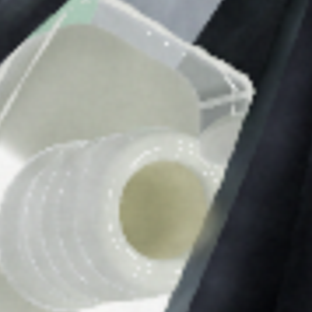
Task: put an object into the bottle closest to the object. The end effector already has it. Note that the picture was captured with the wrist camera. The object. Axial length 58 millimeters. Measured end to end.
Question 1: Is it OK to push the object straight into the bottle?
Not yet. Swing the object's back end 5° toward the top of the picture and 7° further from the camera, pivoting on its leading end. Shift the object 3.7 mm toward the bottom of the picture. Then slide it straight in.

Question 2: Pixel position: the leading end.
[213, 140]

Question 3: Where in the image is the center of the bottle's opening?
[166, 208]

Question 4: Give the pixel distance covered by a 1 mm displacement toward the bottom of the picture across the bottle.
14.9

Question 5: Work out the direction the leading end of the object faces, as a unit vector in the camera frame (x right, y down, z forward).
[-0.52, 0.14, 0.84]

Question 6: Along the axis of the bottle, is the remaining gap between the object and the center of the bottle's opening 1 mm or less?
no

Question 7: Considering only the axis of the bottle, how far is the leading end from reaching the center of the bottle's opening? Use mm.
8.2 mm

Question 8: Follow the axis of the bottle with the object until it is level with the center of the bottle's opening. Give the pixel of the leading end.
[152, 155]
